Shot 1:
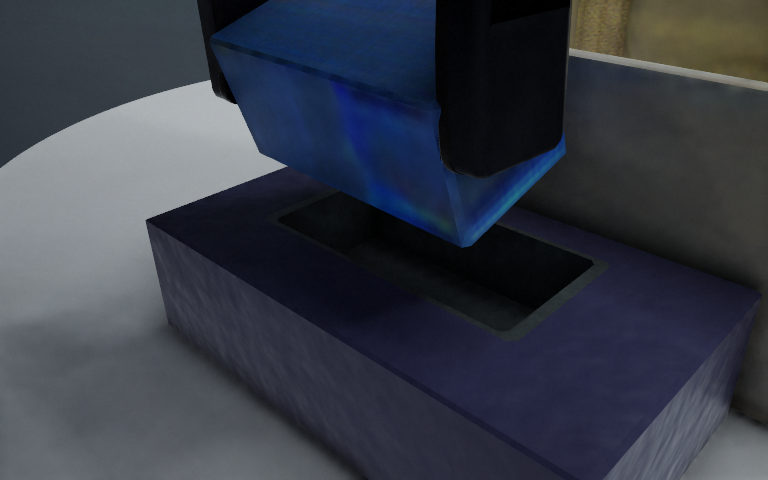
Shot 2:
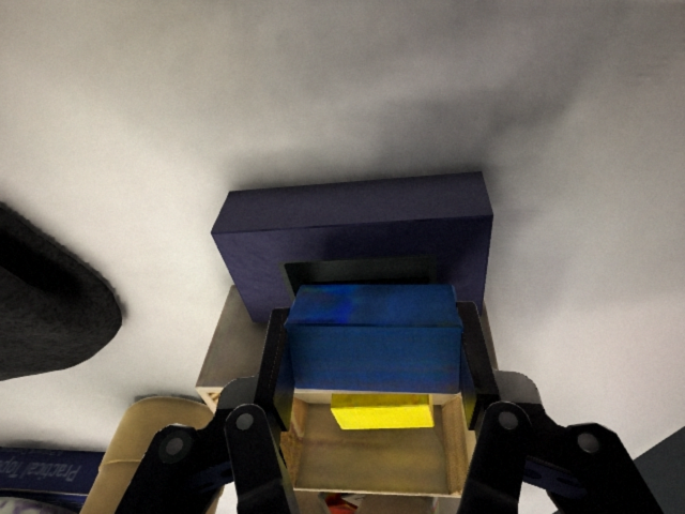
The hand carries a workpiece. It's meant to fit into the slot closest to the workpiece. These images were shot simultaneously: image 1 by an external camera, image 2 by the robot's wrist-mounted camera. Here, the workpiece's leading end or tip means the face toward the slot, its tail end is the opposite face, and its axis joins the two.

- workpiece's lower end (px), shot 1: [398, 153]
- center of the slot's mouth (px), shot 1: [424, 239]
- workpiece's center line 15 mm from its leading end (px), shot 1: [379, 88]
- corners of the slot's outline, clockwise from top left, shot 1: [273, 219], [371, 177], [598, 262], [504, 334]
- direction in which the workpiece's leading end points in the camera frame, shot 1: [0.25, 0.71, 0.65]
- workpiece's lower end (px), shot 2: [376, 315]
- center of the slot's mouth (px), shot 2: [359, 284]
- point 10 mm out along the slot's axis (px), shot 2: [358, 302]
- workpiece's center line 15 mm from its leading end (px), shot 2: [374, 338]
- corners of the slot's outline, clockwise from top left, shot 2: [283, 263], [431, 256], [431, 304], [298, 308]
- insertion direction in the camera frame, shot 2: [0.08, -0.70, 0.71]
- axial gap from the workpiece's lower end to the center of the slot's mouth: 16.1 mm
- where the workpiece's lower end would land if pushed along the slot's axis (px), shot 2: [377, 285]
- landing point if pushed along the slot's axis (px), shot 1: [400, 225]
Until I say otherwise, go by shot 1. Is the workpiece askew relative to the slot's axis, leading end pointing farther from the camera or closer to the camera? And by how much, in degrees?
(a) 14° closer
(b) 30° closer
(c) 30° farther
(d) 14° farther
d
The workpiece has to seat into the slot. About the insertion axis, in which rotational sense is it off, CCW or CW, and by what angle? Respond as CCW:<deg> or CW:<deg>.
CW:2
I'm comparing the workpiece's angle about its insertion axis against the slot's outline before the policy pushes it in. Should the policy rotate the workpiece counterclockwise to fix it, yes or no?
Yes.
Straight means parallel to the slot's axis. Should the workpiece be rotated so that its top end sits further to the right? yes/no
yes
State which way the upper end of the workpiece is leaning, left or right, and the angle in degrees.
Left, 12 degrees
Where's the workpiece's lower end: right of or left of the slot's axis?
left
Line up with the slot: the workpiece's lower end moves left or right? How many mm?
5.0 mm right
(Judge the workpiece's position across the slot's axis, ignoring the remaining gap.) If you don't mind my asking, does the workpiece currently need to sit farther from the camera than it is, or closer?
closer
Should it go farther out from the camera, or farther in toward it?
Farther in toward the camera, 6.1 mm.
